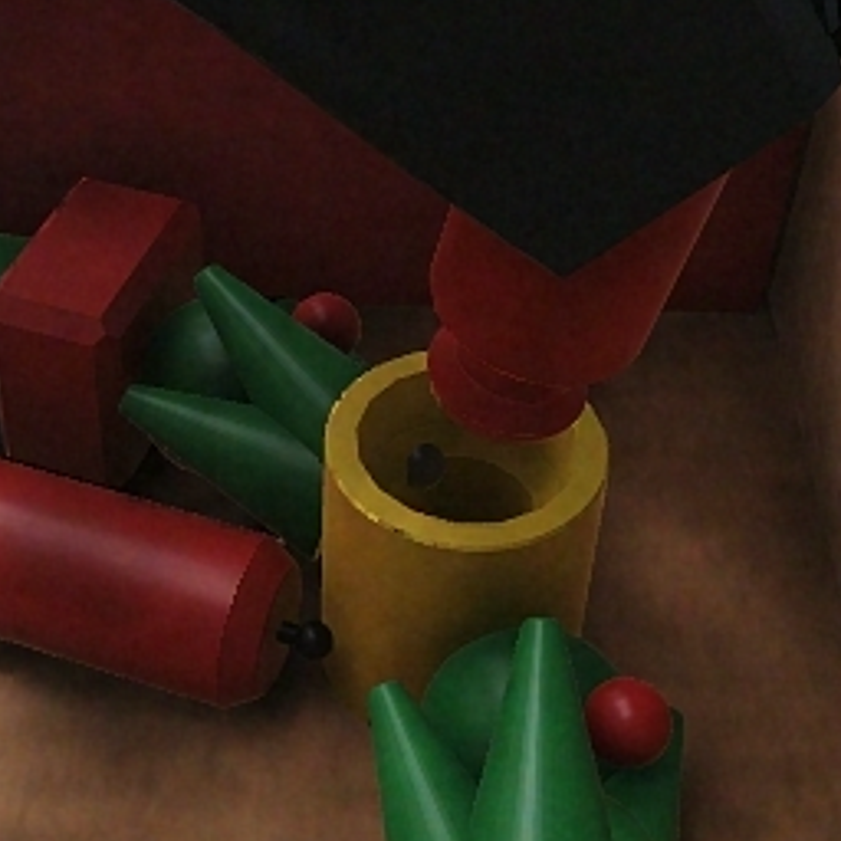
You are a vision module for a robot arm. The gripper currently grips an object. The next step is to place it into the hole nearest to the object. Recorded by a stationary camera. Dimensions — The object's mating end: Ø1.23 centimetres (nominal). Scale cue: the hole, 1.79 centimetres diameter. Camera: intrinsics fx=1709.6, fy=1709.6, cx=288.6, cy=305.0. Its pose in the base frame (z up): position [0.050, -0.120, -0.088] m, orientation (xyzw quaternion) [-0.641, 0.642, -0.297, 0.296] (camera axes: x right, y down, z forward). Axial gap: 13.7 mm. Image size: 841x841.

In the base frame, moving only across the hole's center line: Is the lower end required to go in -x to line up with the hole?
no

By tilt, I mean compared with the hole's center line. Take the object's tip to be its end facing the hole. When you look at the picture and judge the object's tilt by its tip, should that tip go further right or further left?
The tip should go further right.

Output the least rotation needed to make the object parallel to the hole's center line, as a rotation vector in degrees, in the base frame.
[-10, 7, 0]

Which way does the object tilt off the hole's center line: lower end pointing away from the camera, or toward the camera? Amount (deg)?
5.4° away

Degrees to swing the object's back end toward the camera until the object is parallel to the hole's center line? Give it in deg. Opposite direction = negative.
-5.4

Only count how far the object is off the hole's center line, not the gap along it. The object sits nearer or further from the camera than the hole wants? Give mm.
Nearer, 8 mm.

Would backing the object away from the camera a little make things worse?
No

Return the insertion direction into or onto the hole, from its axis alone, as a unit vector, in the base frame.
[0.00, 0.00, -1.00]

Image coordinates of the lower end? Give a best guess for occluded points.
(501,389)

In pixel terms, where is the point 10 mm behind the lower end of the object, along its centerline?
(538,300)

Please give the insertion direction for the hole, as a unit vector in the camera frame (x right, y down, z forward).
[0.00, 0.76, 0.65]

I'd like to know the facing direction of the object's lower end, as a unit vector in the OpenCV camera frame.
[-0.17, 0.67, 0.73]

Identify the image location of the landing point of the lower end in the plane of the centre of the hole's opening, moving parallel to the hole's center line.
(487,513)

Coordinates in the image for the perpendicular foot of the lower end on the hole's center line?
(479,318)
